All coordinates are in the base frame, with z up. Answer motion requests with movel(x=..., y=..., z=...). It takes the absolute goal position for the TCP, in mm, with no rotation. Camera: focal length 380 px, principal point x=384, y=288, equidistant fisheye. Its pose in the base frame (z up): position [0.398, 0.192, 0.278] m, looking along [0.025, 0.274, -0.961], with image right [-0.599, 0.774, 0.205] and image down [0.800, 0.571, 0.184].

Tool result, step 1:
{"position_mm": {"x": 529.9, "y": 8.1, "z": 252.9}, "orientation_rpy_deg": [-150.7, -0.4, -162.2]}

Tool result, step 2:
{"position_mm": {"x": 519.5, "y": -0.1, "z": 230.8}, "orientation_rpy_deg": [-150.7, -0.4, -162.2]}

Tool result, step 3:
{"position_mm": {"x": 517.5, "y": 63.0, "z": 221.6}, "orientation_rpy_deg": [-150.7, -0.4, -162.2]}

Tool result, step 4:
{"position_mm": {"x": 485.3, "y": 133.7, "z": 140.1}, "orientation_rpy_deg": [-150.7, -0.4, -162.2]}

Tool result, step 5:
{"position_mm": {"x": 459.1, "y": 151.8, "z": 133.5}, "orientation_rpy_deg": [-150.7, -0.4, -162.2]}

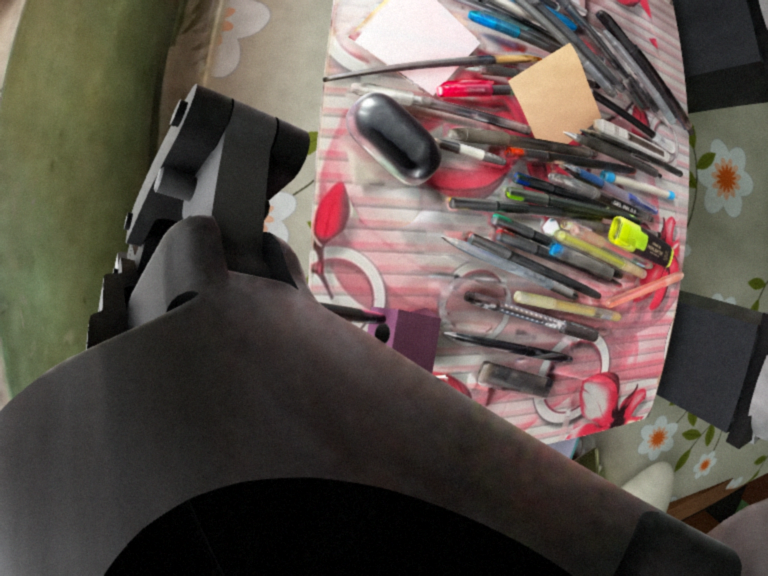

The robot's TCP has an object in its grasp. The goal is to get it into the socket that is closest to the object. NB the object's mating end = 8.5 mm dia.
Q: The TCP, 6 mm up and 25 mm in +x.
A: movel(x=484.1, y=151.8, z=139.5)
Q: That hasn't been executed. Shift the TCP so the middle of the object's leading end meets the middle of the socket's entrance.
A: movel(x=467.0, y=156.4, z=136.4)
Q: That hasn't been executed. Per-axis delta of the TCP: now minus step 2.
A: {"x": -60.4, "y": 151.9, "z": -97.3}
